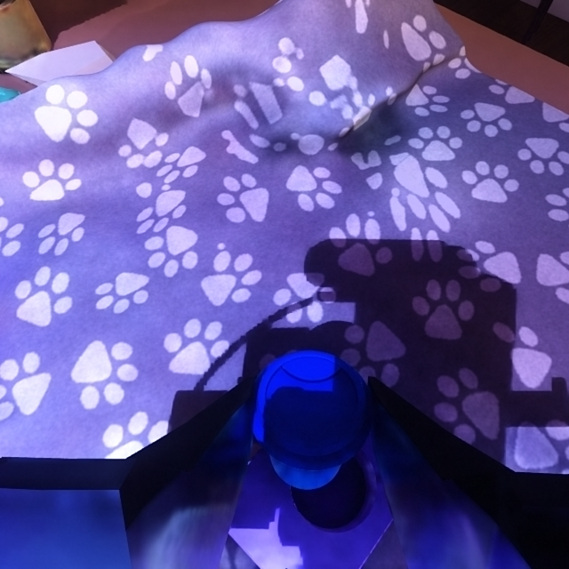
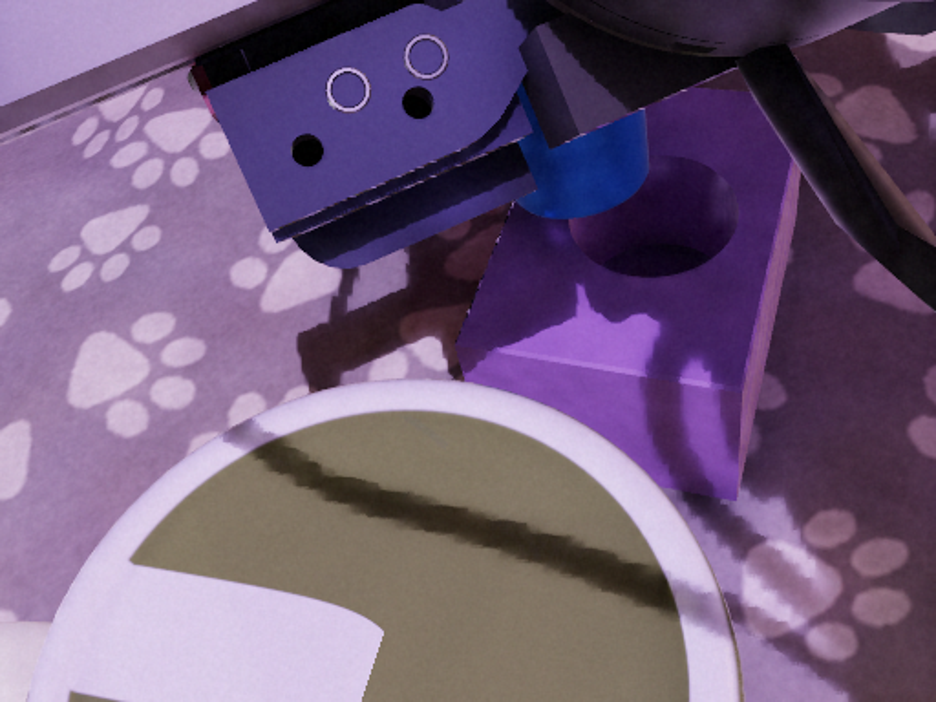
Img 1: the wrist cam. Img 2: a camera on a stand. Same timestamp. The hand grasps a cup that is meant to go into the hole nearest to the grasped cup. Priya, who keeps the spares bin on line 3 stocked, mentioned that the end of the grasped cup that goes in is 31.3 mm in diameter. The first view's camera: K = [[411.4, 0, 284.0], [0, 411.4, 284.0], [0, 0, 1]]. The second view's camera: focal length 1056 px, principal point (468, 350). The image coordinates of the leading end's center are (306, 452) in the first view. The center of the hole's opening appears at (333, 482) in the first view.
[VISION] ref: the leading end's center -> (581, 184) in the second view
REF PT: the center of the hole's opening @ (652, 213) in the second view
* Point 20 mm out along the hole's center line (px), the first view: (337, 479)
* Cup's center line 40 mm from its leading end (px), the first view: (310, 402)
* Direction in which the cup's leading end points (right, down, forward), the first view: [0.00, 0.68, 0.73]
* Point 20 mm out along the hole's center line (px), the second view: (648, 136)
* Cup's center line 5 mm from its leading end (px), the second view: (576, 162)
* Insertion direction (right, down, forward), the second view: [0.17, 0.59, 0.79]
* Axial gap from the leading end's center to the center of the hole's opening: 5.2 mm
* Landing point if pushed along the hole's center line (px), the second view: (584, 202)
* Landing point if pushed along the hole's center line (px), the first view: (305, 454)

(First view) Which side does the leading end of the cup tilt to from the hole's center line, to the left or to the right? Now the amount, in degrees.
Left, 1°

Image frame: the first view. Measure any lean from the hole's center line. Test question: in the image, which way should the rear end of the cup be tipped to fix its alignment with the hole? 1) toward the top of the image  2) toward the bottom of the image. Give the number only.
2

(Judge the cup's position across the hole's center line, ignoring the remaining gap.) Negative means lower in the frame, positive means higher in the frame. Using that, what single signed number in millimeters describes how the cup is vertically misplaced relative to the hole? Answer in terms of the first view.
+9.9 mm

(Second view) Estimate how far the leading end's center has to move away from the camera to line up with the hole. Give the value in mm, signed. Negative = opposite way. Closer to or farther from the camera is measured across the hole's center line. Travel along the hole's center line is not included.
-5.0

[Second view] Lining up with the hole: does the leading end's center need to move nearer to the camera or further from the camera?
Nearer
